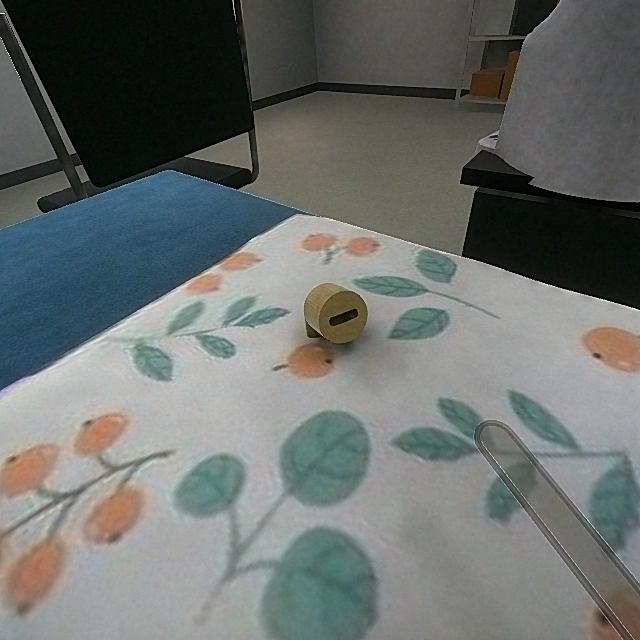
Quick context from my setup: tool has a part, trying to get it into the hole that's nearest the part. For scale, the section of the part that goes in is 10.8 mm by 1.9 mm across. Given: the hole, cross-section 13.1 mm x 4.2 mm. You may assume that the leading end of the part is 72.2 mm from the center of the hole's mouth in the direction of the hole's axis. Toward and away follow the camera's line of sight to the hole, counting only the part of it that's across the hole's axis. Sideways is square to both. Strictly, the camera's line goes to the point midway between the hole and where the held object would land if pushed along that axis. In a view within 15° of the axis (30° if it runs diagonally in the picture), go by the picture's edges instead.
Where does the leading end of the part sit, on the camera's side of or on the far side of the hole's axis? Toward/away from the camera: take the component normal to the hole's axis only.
far side
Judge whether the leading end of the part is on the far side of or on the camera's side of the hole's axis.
far side
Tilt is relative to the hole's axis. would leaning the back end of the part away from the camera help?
no
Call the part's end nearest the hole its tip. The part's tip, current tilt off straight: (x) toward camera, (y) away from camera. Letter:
x
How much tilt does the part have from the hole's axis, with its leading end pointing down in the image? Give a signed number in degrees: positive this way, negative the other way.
-21
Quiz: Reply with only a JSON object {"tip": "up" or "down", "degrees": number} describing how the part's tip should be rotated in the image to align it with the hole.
{"tip": "down", "degrees": 21}
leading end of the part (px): (482, 422)
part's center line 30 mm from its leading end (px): (587, 557)
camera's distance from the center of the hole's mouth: 14.8 cm
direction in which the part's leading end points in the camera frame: [-0.44, -0.72, 0.54]
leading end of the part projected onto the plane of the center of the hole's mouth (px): (348, 331)
